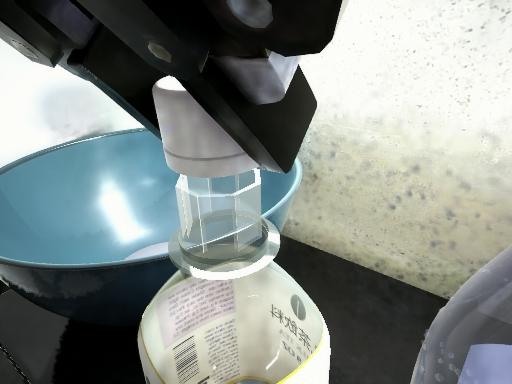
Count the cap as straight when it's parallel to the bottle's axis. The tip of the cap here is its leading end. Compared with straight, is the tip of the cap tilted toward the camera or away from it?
The tip is tilted 3.3° away from the camera.
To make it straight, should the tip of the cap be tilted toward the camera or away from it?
The tip should be tilted 3.3° toward the camera.
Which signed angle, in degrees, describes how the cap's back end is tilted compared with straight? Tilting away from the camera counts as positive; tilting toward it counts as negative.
-3.3°
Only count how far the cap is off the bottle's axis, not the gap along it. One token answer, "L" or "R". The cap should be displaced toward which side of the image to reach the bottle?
L
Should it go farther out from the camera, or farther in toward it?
Farther in toward the camera, 1.5 mm.
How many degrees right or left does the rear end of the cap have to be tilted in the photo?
3.8° right.
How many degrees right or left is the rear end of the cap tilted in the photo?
3.8° left.
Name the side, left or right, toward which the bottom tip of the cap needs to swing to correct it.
left
